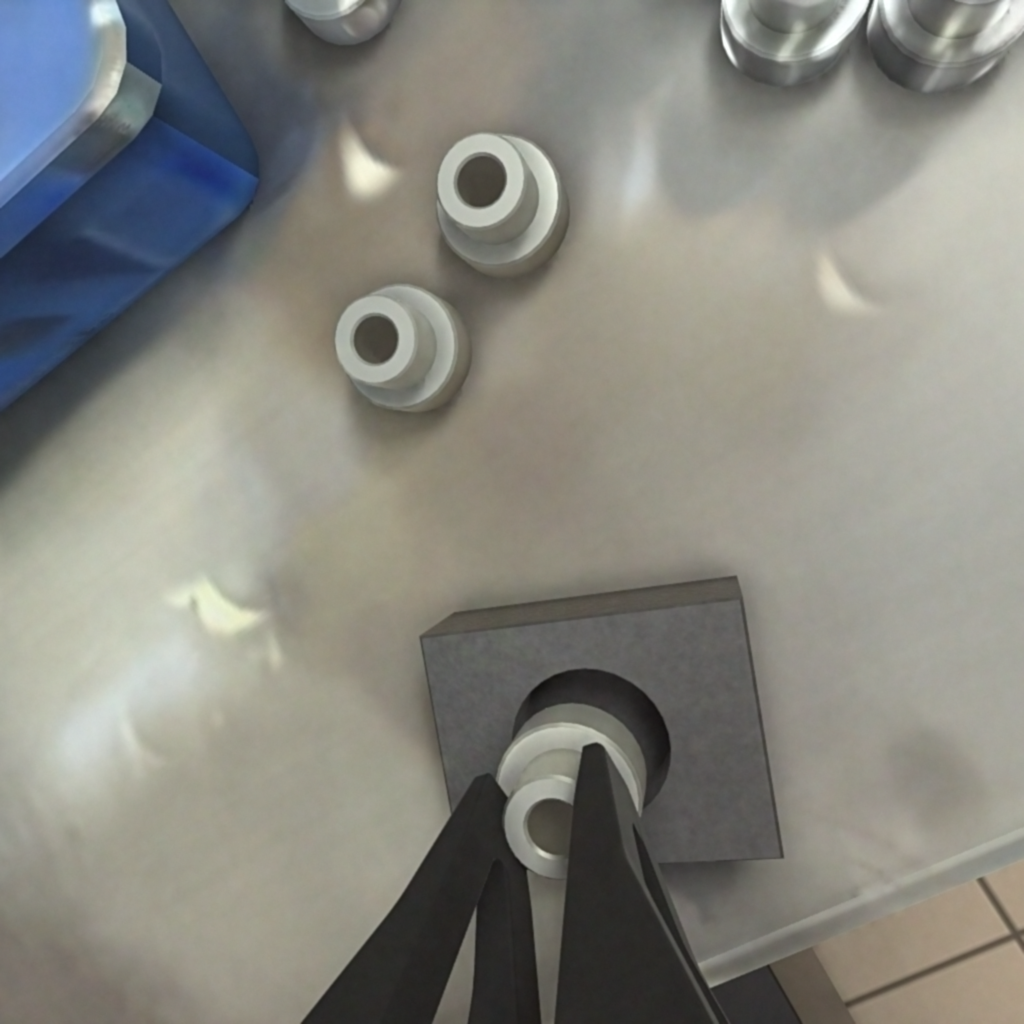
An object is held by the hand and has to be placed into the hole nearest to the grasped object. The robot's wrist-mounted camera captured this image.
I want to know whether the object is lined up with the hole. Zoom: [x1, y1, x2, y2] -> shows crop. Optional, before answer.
[430, 640, 750, 960]
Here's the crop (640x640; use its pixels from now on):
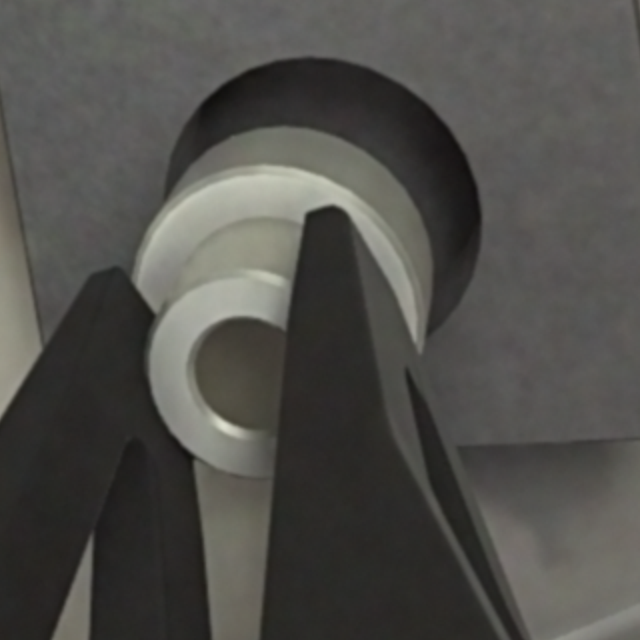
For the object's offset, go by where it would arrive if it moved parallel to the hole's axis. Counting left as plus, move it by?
-0.8 mm
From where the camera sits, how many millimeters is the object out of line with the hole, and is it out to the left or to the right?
0.8 mm, to the left
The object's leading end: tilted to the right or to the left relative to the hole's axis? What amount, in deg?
0 degrees
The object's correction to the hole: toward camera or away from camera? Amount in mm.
Toward camera, 5.3 mm.
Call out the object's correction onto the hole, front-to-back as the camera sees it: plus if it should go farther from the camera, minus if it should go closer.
-5.3 mm
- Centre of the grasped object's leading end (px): (293, 262)
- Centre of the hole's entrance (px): (319, 213)
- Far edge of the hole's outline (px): (267, 353)
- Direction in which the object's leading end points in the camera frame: [0.23, -0.08, 0.97]
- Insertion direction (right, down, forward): [0.23, -0.08, 0.97]
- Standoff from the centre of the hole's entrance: 2.0 mm
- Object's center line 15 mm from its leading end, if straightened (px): (269, 324)
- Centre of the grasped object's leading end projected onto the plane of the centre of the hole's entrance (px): (295, 254)
